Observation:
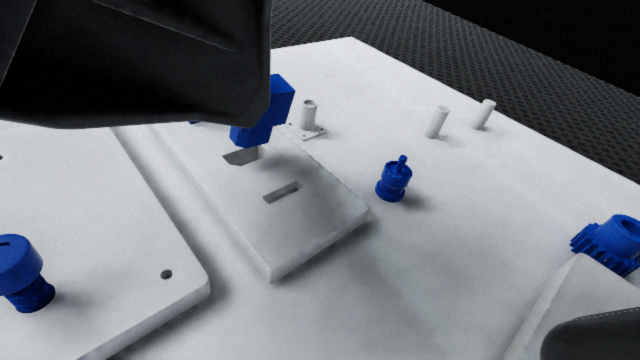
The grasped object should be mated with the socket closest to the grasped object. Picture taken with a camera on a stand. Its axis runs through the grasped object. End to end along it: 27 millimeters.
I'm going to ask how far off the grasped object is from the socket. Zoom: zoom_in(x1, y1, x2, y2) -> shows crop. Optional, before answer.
zoom_in(180, 80, 290, 190)
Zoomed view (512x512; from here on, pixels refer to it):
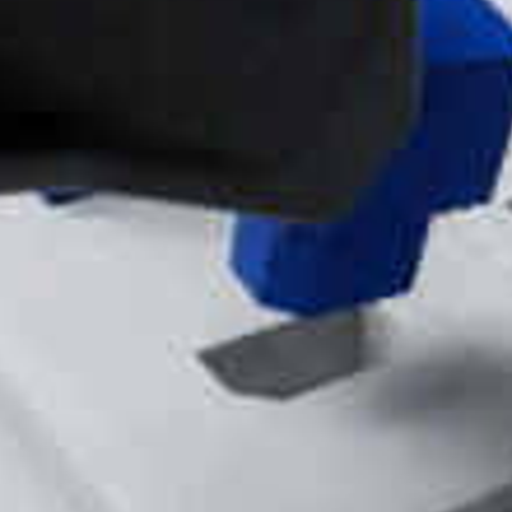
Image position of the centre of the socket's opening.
[311, 349]
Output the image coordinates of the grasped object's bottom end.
[335, 276]
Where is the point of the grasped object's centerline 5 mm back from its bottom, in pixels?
[344, 233]
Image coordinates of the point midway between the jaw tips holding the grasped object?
[324, 103]
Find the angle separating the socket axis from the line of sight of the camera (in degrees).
51 degrees
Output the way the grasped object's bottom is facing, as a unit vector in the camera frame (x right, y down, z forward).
[-0.32, 0.66, 0.68]
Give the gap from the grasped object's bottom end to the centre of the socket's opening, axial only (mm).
9.1 mm
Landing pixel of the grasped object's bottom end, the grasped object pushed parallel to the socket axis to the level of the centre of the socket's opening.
[334, 354]
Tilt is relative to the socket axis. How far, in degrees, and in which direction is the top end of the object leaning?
9° to the right
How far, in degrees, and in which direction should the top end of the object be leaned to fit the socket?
9° to the left
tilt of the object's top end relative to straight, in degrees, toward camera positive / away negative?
+4°
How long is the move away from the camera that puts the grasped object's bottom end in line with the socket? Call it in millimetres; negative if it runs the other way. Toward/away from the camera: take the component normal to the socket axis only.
0.6
